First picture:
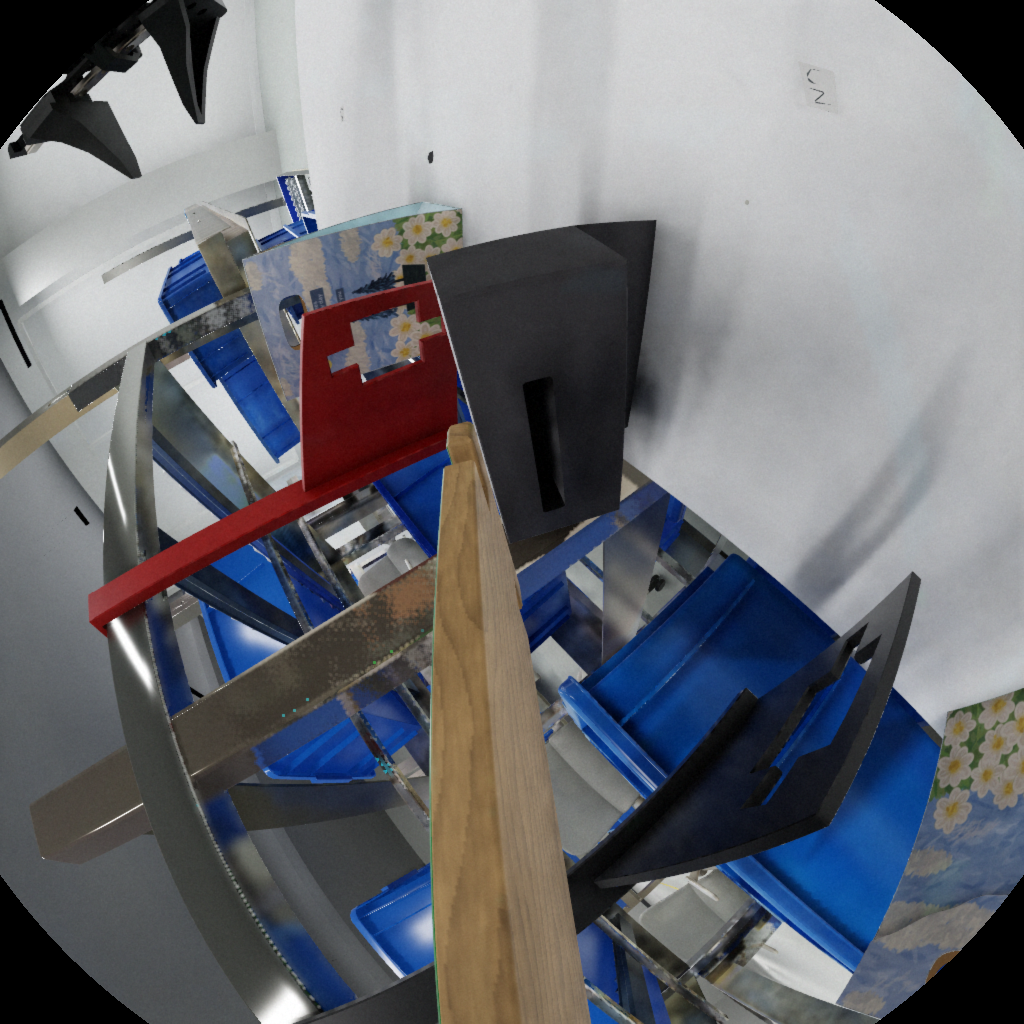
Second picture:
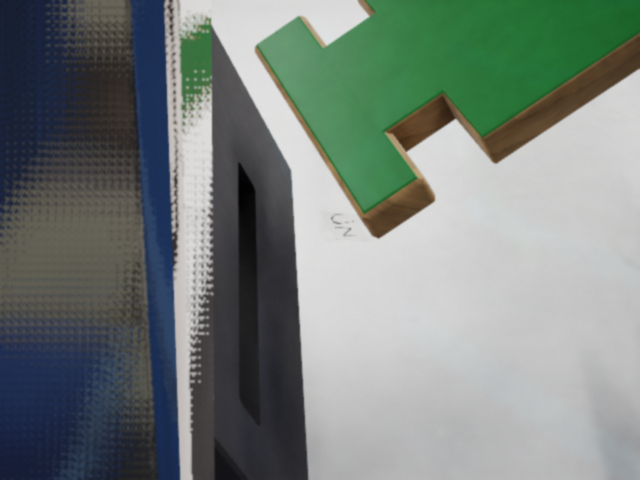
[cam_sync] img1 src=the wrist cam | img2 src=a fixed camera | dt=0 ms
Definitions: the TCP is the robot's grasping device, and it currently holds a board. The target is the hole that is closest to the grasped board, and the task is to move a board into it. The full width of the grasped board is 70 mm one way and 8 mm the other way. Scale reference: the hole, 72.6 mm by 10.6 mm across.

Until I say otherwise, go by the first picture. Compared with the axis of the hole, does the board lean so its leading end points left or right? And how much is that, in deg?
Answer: right, 4.1°
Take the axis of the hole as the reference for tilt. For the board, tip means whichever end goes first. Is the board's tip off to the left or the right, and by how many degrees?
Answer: The right, 4.1°
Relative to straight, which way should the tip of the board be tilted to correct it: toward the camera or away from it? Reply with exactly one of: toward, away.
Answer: toward
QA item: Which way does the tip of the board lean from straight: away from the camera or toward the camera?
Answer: The tip leans 18.2° away from the camera.
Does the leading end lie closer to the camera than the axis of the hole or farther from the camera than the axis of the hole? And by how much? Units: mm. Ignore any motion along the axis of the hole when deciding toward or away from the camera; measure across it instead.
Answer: closer, 10.0 mm
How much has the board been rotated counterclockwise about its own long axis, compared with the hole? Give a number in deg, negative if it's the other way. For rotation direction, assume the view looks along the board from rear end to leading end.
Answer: 0.3
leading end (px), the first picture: (487, 515)
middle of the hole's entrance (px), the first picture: (547, 454)
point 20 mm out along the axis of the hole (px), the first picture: (564, 490)
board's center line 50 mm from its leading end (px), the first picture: (498, 629)
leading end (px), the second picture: (307, 135)
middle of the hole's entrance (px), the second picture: (248, 282)
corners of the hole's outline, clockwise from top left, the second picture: (238, 159), (255, 189), (260, 428), (239, 400)
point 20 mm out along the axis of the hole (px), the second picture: (331, 257)
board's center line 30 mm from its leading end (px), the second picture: (429, 53)
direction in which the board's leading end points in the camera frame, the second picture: [-0.83, 0.55, 0.06]
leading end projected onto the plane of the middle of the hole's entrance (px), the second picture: (193, 173)
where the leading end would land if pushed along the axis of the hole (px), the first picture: (472, 462)
